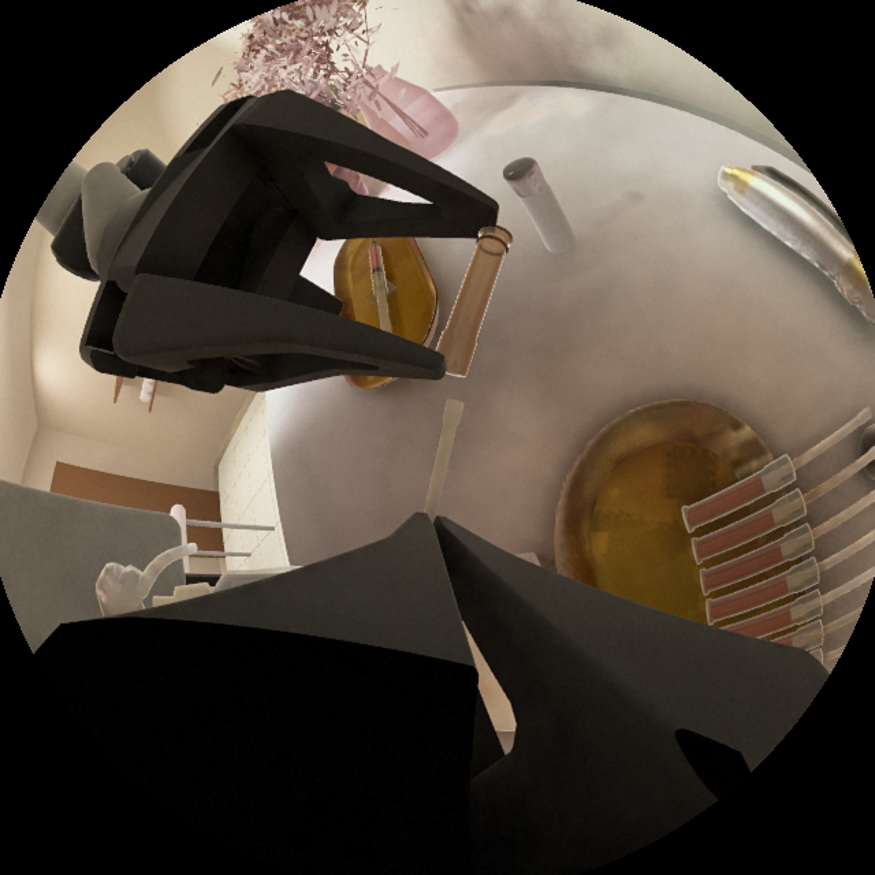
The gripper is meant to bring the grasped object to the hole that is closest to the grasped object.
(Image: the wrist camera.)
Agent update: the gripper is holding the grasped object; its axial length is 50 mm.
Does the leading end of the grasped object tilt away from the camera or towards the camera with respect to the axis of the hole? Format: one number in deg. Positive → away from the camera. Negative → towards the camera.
-5
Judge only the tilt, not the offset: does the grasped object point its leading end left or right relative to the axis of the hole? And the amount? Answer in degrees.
Left, 4 degrees
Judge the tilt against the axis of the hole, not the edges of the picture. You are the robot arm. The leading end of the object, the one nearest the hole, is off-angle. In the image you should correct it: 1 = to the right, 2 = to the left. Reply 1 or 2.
1
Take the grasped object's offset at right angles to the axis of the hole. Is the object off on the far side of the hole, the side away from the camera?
No
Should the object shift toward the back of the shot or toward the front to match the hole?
Toward the back
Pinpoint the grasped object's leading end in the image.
[455, 399]
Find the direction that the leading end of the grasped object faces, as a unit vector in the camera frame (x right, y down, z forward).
[0.21, -0.97, -0.13]
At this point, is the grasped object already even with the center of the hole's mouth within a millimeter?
No
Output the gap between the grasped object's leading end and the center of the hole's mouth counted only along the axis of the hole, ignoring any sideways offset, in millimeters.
6.8 mm
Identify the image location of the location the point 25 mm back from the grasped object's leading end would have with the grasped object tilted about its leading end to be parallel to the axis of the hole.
[425, 500]
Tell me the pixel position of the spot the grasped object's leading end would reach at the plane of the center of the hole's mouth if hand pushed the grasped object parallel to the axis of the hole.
[463, 372]
